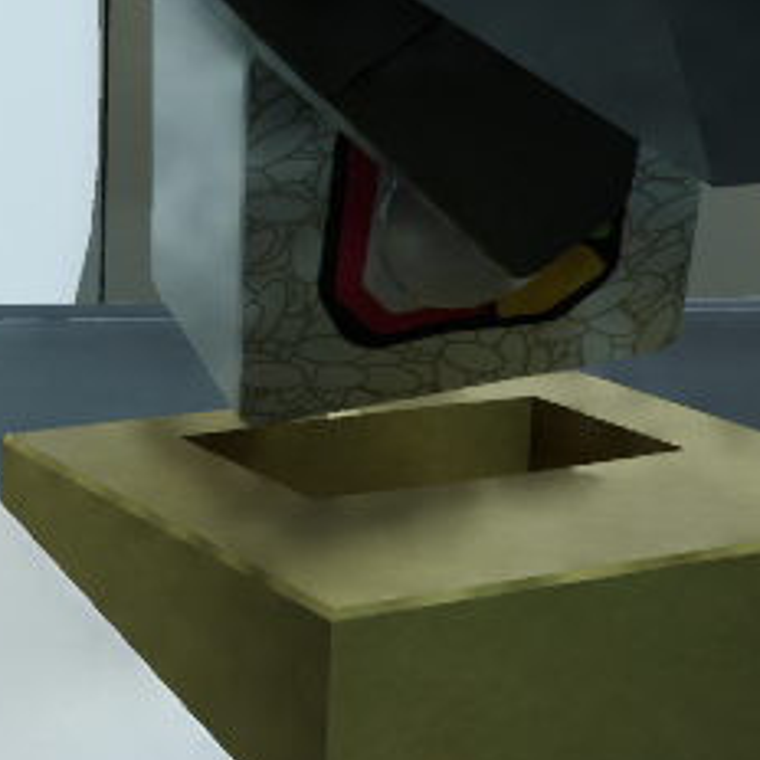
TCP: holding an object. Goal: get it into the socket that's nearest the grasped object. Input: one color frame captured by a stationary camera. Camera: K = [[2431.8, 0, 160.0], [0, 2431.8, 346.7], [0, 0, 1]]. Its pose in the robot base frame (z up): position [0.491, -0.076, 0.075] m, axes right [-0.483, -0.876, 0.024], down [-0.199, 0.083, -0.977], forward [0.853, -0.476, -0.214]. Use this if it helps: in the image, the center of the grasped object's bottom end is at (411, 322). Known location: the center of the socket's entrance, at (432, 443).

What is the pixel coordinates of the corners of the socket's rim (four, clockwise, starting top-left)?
(175, 435), (530, 394), (691, 450), (315, 501)
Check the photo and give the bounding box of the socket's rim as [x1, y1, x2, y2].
[175, 394, 691, 501]
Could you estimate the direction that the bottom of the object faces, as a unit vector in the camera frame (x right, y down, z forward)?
[0.00, 0.84, 0.54]
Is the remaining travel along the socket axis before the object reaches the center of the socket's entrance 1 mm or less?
No
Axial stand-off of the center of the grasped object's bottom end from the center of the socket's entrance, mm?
12 mm
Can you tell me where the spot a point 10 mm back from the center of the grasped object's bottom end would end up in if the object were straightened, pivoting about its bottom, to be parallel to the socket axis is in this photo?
(416, 195)
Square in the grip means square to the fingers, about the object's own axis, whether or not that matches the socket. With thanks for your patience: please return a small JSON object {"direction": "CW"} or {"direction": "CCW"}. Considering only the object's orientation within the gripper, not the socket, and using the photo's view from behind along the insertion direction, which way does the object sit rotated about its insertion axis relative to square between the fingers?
{"direction": "CW"}
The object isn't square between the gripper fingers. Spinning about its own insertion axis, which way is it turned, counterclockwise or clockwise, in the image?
clockwise
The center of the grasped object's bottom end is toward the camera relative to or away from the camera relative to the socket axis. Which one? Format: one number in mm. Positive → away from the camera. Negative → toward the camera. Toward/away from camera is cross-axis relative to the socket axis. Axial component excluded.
-11
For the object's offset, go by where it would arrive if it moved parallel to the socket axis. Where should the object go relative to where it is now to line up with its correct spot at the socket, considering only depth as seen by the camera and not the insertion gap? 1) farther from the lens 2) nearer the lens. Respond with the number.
1
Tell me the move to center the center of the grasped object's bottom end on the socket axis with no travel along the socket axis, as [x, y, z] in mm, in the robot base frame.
[7.6, -8.1, 0.0]
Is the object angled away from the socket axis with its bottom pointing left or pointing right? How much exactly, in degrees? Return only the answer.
Left, 1.2°
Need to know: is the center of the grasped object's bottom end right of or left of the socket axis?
Left
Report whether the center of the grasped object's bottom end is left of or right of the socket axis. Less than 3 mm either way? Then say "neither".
neither
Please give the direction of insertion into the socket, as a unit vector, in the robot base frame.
[0.00, 0.00, -1.00]
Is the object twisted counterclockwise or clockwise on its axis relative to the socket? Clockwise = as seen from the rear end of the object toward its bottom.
Clockwise
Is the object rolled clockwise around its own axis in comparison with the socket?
Yes
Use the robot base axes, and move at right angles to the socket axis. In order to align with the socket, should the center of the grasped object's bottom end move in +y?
No
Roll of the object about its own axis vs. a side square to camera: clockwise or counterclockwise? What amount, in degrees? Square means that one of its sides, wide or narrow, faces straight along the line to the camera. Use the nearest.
Counterclockwise, 25.5°
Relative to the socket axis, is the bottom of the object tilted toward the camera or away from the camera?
Away
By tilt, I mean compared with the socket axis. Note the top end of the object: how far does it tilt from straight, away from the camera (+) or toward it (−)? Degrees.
-20.5°
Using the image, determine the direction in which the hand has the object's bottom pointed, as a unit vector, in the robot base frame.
[0.30, -0.19, -0.94]
